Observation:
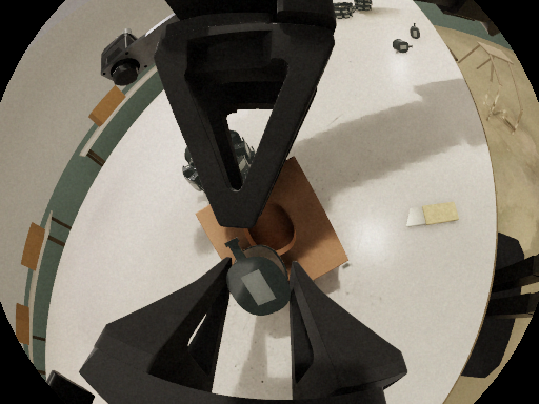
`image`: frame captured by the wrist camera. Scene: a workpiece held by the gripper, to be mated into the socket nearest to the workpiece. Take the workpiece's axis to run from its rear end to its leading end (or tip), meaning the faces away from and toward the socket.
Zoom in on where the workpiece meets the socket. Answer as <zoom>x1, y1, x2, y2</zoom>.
<zoom>130, 170, 320, 360</zoom>
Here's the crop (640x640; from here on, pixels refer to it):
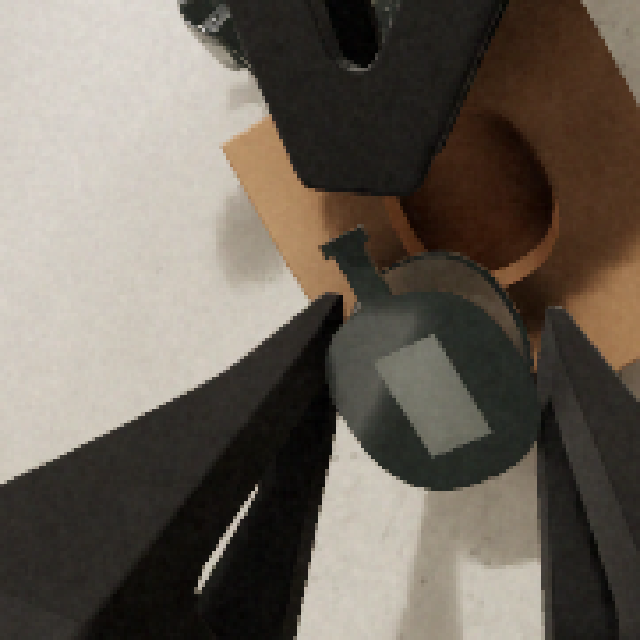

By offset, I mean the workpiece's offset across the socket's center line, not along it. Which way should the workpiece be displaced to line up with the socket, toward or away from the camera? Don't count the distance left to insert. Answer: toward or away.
toward

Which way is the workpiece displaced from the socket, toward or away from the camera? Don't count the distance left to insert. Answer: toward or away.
away

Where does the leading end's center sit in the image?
[442, 343]

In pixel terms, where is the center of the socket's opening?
[470, 202]

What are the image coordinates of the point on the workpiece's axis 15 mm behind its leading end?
[436, 382]

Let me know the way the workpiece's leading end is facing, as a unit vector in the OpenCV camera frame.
[0.03, -0.06, 1.00]

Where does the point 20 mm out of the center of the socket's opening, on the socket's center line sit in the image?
[464, 229]

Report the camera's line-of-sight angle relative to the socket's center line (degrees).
12

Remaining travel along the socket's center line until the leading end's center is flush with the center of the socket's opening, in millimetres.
Can't tell exactly when looking along the axis: roughly 3 to 15 mm. A look from the side would help.

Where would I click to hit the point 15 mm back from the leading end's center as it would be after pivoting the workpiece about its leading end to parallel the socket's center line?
[434, 382]

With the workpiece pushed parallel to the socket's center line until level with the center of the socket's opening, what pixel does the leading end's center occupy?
[447, 322]

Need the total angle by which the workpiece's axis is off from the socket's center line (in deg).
1
